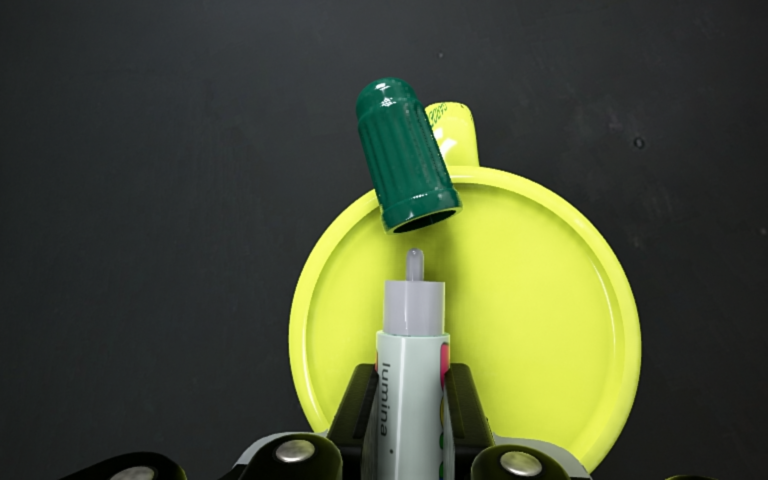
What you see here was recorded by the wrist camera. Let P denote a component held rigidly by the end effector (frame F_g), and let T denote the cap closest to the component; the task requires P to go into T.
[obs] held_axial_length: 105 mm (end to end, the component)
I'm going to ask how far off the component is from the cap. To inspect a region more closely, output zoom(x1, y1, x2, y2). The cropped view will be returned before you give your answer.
zoom(270, 140, 600, 470)
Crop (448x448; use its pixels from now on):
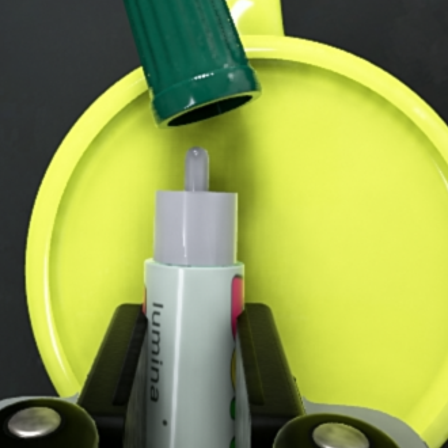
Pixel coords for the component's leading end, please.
(197, 146)
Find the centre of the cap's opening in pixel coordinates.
(209, 111)
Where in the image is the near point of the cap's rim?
(208, 103)
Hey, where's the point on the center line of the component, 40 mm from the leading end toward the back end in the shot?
(192, 398)
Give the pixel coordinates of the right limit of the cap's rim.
(253, 97)
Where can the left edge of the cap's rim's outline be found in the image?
(166, 125)
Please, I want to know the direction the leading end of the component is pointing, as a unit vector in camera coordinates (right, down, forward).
[0.02, -0.99, 0.11]
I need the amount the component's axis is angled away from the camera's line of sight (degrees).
85 deg
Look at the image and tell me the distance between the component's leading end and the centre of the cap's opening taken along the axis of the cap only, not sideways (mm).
4.9 mm
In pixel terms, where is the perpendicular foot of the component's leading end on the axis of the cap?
(218, 139)
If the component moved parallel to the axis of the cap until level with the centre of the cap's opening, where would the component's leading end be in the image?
(188, 118)
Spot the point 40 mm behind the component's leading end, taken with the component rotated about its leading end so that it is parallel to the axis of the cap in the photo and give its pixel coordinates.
(275, 389)
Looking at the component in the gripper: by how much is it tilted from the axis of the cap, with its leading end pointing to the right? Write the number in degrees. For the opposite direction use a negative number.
19
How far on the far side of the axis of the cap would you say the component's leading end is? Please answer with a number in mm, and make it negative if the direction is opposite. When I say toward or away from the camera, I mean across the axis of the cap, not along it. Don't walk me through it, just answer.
0.3
